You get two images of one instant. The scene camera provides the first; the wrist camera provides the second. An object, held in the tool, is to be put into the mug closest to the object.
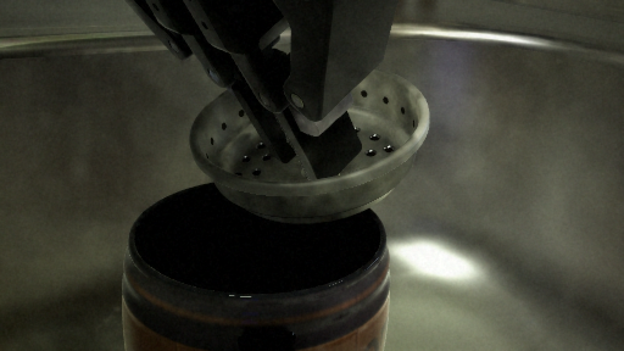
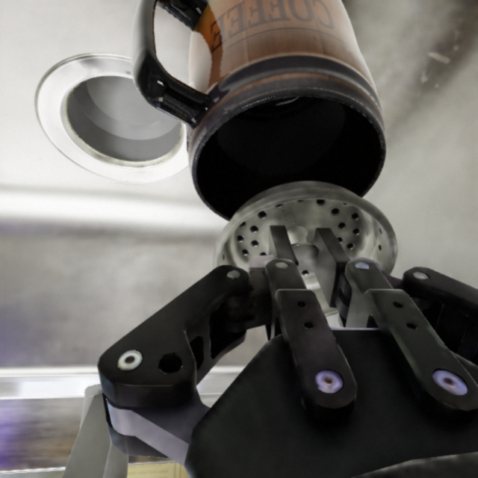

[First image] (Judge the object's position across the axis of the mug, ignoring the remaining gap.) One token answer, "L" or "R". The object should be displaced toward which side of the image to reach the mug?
L
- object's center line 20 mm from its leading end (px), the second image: (302, 262)
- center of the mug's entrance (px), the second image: (287, 177)
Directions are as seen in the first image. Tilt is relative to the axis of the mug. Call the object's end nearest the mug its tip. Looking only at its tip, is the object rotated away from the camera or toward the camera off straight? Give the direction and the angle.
Away from the camera, 13°
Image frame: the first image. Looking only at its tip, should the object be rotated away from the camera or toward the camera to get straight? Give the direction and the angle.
Toward the camera, 13°
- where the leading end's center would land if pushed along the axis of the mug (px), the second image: (294, 217)
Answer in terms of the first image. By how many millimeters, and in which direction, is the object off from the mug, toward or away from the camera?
25.6 mm away from the camera
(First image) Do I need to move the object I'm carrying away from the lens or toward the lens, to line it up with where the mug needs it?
I need to move it toward the lens.
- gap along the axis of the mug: 10.2 mm
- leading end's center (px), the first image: (315, 171)
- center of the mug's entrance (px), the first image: (259, 226)
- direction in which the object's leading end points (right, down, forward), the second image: [0.01, -0.68, 0.73]
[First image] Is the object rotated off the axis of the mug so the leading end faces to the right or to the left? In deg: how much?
right, 9°
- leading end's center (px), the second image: (297, 233)
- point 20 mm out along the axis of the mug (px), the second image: (293, 213)
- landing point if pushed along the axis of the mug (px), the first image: (314, 196)
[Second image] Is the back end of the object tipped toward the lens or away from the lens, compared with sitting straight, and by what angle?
Toward the lens, 16°
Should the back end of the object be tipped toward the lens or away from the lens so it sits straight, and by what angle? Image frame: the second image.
Away from the lens, 16°
